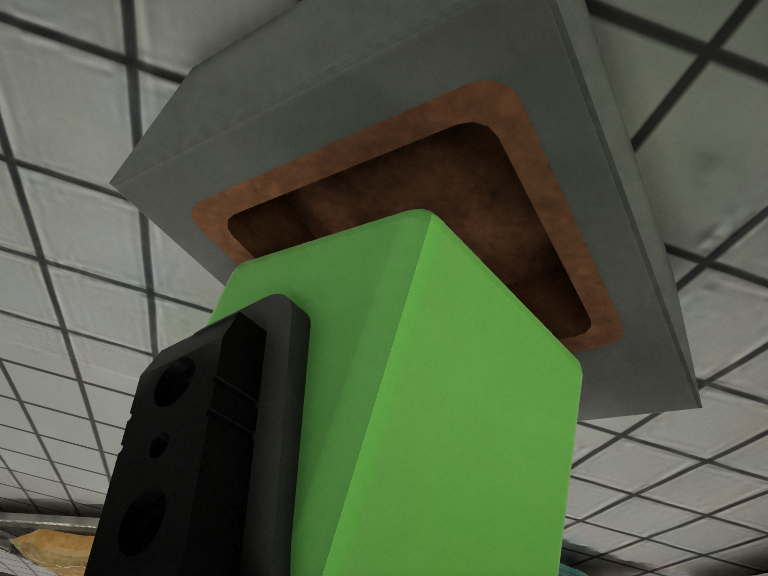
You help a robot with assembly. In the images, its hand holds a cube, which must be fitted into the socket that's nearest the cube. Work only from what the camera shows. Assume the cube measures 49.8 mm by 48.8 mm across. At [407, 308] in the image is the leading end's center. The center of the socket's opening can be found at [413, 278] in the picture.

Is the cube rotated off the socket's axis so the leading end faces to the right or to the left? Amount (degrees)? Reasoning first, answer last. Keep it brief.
Leading end at [407, 308]
30 mm back along its center line: [359, 467]
If it were straight, that would be at [381, 462]
The difference has a component of 20.6 px to the left
At about 6.38 px/mm, that's 20.6 / 6.38 = 3.2 mm
Its back end leans asin(3.2 / 30) = 6° that way, so its leading end points to the right
So: Right, 6°
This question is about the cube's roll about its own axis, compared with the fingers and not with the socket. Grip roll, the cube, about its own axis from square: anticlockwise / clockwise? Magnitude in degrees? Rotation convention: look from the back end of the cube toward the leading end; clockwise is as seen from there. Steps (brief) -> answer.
Across its leading end, its midline runs from [316, 233] to [478, 366]
Square in the fingers, that would run from [331, 229] to [464, 367]
So it's rolled about 8° anticlockwise
So: Anticlockwise, 8°
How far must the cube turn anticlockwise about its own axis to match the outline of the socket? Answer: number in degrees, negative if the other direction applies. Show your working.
Across its leading end, its midline runs from [316, 233] to [478, 366]
Matched to the socket, that would run from [330, 229] to [464, 367]
So it's rolled about 8° anticlockwise
So: -8
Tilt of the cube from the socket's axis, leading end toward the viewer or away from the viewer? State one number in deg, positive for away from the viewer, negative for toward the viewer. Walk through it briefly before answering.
If it were straight, the cube would be seen about 53° from end-on
It's seen about 63° from end-on
Its back end leans 63 - 53 = 10° away from the viewer, so its leading end points toward the viewer
So: -10
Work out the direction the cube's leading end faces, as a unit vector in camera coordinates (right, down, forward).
[0.28, -0.84, 0.47]
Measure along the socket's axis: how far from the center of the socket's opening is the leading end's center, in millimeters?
7.7 mm
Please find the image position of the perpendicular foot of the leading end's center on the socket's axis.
[408, 309]
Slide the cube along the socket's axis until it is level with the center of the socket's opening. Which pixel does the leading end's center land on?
[413, 277]
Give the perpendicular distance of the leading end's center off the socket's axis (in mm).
0.3 mm
